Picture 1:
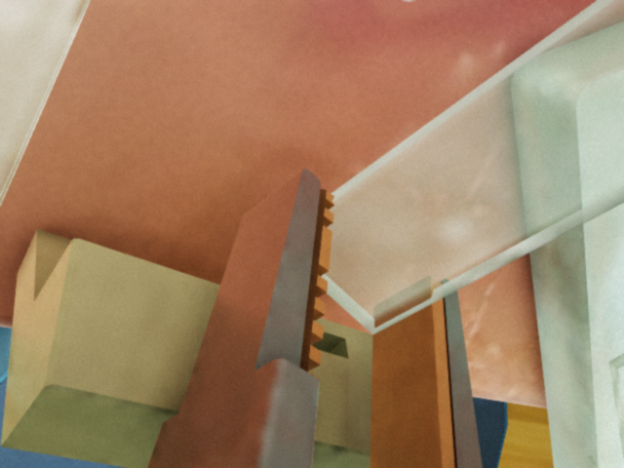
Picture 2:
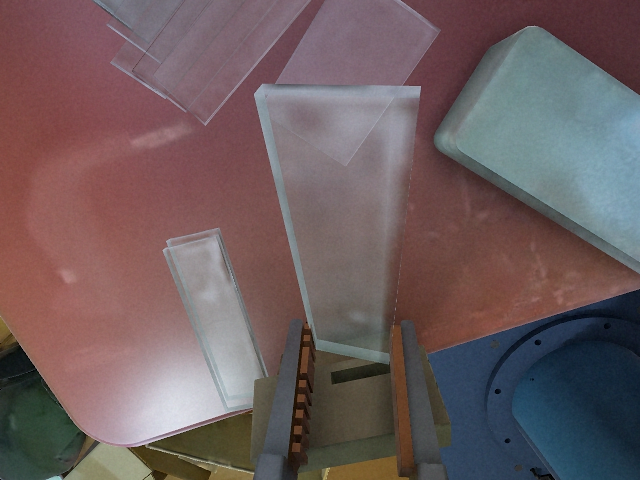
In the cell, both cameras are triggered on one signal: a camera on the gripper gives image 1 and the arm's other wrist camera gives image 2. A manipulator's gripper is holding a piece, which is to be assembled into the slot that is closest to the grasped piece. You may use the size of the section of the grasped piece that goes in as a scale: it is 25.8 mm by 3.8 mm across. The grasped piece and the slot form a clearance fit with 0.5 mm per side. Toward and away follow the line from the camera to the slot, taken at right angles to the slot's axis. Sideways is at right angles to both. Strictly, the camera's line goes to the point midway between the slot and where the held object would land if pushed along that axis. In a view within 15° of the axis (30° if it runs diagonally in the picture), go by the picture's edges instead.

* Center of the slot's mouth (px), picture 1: (292, 331)
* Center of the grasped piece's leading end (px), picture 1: (326, 284)
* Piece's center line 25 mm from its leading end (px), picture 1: (435, 216)
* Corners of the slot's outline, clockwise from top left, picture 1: (232, 302), (345, 338), (348, 358), (232, 324)
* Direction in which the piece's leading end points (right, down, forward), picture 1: [-0.68, 0.48, 0.56]
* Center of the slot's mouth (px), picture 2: (366, 371)
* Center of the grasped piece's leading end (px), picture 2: (351, 351)
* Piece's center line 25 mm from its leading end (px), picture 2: (348, 312)
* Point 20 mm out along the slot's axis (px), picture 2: (357, 342)
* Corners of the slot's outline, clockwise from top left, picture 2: (330, 372), (400, 357), (404, 370), (331, 384)
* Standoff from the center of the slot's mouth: 15.2 mm
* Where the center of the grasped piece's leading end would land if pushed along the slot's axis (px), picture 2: (359, 372)
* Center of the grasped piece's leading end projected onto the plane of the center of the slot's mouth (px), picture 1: (280, 328)
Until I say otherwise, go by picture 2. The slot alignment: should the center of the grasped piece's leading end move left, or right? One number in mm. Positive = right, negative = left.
2.7
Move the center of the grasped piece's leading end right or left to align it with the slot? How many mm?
2.7 mm right
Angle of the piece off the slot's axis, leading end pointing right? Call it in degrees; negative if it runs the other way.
-6.7
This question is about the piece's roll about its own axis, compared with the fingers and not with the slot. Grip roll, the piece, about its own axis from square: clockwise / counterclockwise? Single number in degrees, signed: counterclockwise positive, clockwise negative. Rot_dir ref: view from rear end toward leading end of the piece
-11.1
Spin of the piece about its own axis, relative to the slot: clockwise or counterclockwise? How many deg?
20.8° clockwise
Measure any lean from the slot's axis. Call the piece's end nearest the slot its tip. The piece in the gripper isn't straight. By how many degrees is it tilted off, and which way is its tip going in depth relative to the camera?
6.7°, tip away from the camera
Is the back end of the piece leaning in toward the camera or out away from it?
toward
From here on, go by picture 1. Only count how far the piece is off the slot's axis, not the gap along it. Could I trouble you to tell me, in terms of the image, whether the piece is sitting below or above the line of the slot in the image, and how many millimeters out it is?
Above, 2.1 mm
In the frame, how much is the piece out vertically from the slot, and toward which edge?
2.1 mm, toward the top edge
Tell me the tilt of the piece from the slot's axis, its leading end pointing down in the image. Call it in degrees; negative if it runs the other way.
-9.4
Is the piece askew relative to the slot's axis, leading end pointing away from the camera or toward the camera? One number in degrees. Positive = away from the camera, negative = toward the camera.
-0.6
